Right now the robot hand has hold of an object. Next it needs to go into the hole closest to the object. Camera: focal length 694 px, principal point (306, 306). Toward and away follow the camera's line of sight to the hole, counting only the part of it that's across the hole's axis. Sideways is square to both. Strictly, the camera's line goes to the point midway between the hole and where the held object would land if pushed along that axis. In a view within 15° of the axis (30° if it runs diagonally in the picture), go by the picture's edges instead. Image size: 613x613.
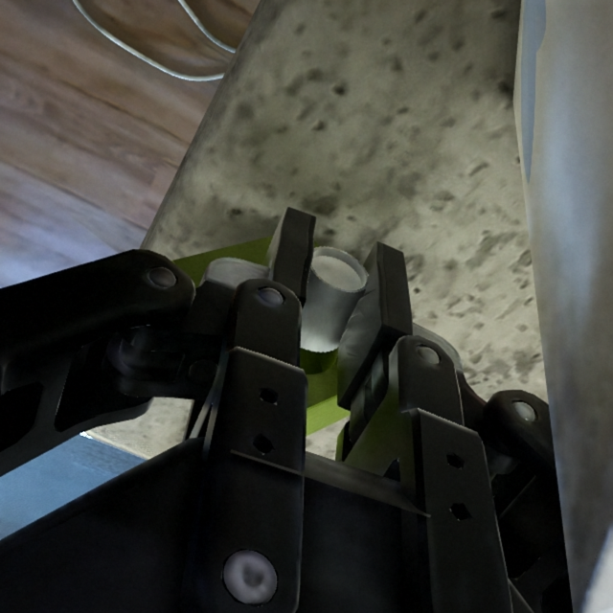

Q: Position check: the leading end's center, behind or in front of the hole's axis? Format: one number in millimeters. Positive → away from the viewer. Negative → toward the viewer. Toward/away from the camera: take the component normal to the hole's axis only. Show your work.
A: Leading end at (307, 324), hole at (299, 340)
Gap along the axis ≈ 8.9 mm
Pushed straight in, it lands at (294, 346)
Its miss has a component of 8.0 px toward the viewer
Scale that way ≈ 3.05 px/mm
Offset = 8.0 / 3.05 = 2.6 mm
Answer: -2.6
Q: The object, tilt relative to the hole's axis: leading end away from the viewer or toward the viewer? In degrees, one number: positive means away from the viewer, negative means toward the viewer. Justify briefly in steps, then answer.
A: If it were straight, the object would be seen about 44° from end-on
It's seen about 51° from end-on
Its back end leans 51 - 44 = 7° away from the viewer, so its leading end points toward the viewer
Answer: -7
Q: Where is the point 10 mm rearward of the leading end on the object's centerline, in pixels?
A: (323, 294)
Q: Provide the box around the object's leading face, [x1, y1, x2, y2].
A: [270, 297, 343, 353]
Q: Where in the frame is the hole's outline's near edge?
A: (283, 368)
